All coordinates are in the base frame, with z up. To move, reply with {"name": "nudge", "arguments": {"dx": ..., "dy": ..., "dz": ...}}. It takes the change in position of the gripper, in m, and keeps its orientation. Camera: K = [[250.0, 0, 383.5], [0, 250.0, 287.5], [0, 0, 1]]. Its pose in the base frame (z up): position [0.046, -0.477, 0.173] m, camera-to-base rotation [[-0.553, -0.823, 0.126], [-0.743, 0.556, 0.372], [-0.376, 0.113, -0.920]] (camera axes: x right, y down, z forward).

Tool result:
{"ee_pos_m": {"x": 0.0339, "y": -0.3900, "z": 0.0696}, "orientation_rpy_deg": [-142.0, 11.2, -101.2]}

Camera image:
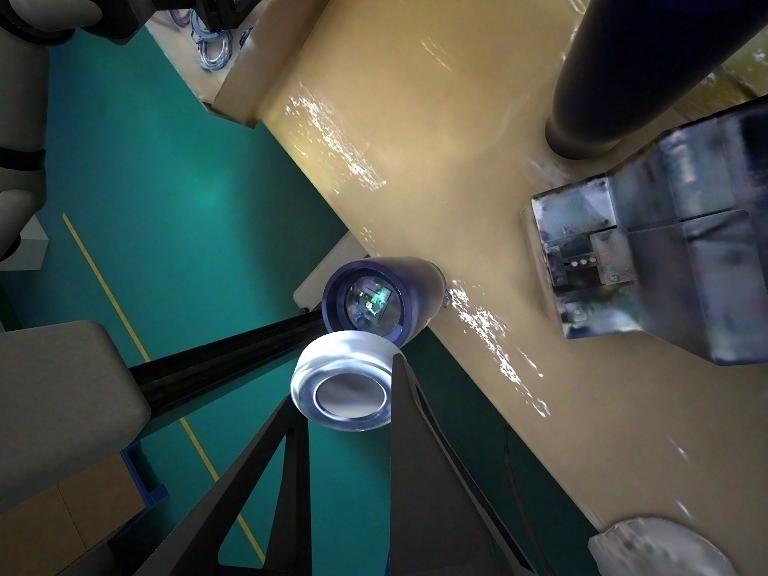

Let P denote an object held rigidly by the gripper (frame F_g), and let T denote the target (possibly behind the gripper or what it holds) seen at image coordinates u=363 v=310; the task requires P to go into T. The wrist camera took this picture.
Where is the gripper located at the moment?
{"x": 0.0339, "y": -0.3900, "z": 0.0696}
